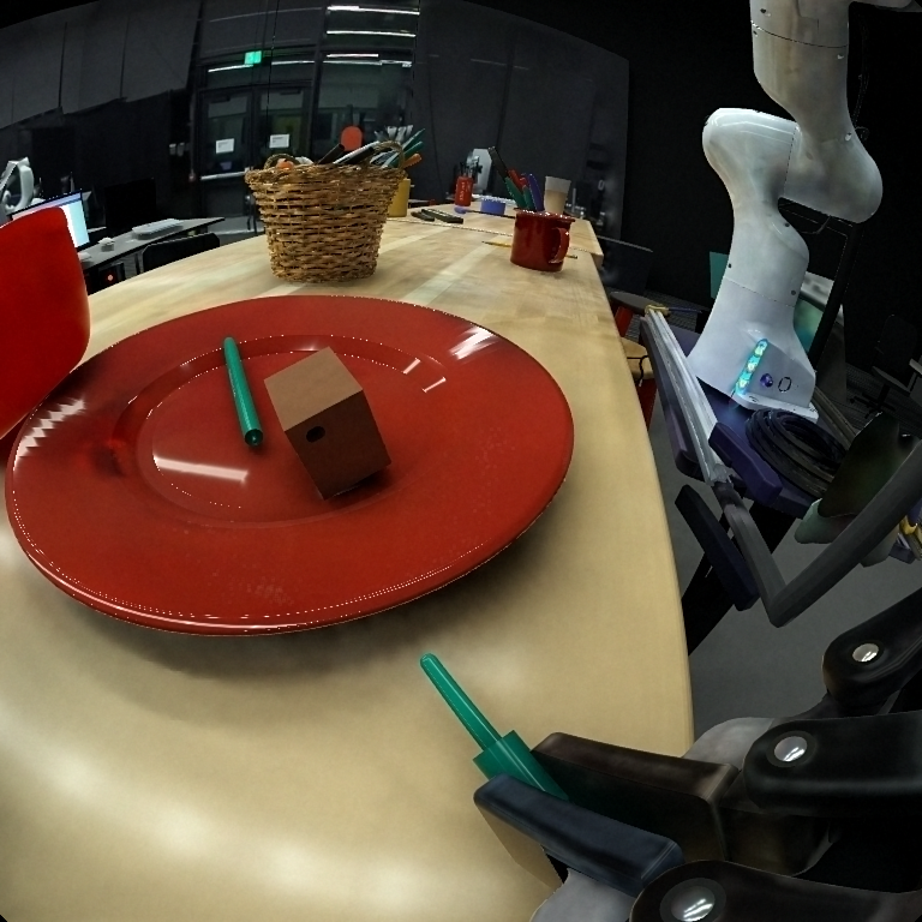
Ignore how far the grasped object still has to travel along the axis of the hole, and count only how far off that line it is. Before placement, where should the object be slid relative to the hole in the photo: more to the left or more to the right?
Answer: It should be slid more to the right.
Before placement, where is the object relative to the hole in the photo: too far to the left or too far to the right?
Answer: It's too far to the left.
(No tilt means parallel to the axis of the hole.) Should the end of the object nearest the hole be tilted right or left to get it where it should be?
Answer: right
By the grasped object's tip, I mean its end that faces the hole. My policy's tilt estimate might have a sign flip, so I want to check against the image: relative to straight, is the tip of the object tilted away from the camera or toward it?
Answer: The tip is tilted toward the camera.
